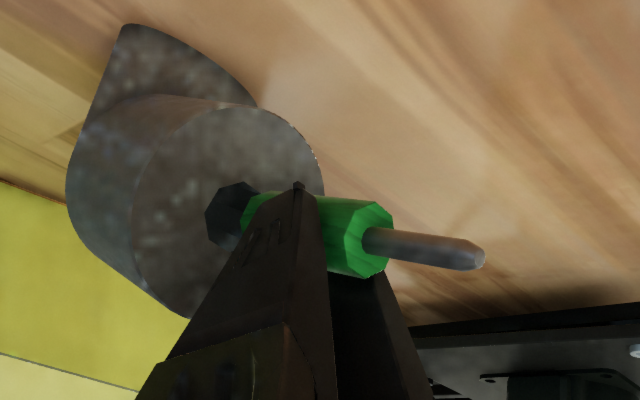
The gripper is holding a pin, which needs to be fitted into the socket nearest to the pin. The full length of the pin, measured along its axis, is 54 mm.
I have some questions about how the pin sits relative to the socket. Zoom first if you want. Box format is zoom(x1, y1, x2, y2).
zoom(130, 70, 410, 350)
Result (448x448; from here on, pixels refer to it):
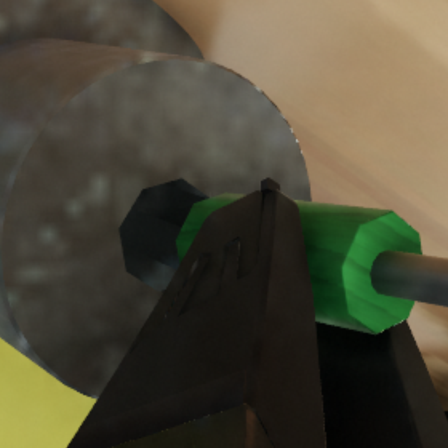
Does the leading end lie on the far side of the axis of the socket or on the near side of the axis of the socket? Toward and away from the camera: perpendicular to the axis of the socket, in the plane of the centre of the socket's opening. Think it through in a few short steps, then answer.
Leading end at [217, 245], socket at [170, 235]
Gap along the axis ≈ 6.2 mm
Pushed straight in, it lands at [193, 236]
Its miss has a component of 21.7 px to the far side
Scale that way ≈ 6.29 px/mm
Offset = 21.7 / 6.29 = 3.4 mm
So: far side
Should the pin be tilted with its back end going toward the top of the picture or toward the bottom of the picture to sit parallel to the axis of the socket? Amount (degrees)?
down, 7°
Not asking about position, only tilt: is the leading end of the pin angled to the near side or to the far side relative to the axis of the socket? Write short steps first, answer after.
If it were straight, the pin would be seen about 34° from end-on
It's seen about 39° from end-on
Its back end leans 39 - 34 = 5° to the far side, so its leading end points to the near side
So: near side
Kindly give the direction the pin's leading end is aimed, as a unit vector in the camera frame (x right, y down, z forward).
[-0.67, -0.08, 0.74]
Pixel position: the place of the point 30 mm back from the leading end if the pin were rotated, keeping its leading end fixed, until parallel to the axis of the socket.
[357, 299]
